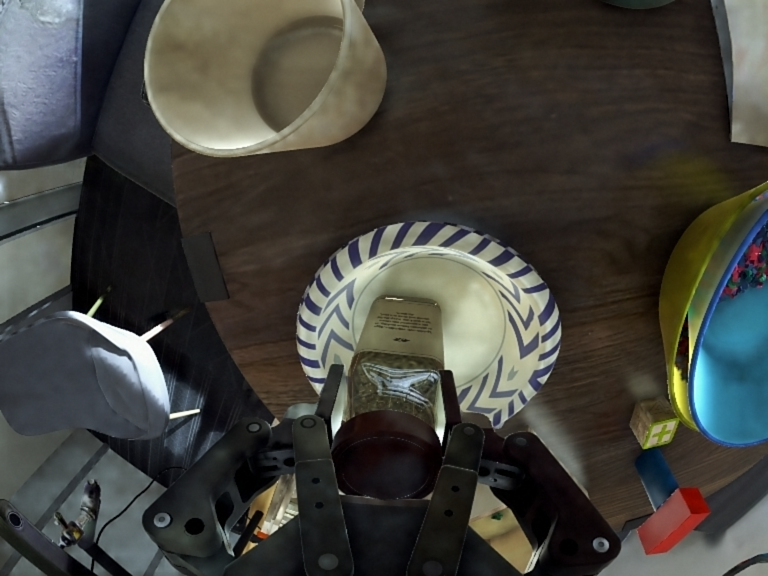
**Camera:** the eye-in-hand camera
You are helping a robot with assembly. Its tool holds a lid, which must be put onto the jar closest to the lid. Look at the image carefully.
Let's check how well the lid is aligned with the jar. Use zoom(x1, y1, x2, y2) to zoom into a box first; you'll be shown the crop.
zoom(290, 330, 470, 510)
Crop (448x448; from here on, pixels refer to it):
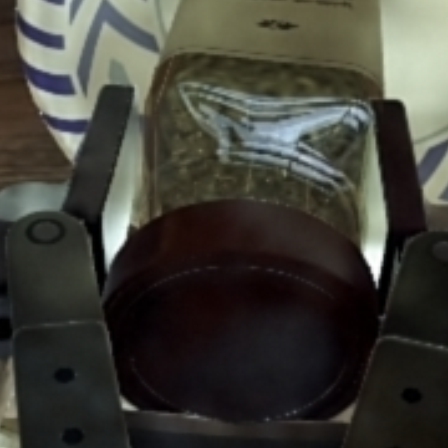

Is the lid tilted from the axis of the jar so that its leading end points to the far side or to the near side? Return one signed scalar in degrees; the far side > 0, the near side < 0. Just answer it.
4

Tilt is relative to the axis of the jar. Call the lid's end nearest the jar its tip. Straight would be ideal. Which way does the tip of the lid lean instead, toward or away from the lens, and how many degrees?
Away from the lens, 4°

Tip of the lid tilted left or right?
Left

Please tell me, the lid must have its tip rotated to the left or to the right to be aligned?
To the right.

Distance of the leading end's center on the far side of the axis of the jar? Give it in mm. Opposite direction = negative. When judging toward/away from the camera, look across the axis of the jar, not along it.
-0.5

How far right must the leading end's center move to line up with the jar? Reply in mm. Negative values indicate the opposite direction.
-0.2

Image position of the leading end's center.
(240, 301)

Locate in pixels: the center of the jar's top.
(243, 276)

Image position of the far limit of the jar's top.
(232, 345)

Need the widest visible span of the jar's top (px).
227

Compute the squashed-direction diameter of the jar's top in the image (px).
153

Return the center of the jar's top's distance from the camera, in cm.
15.4 cm

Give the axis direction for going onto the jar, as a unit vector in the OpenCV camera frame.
[0.12, -0.38, 0.92]

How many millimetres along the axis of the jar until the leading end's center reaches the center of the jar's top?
6.2 mm

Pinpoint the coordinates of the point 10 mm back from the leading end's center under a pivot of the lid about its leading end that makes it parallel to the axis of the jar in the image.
(232, 348)

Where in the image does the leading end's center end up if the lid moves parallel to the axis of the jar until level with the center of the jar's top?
(244, 274)

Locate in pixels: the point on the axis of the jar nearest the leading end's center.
(238, 303)
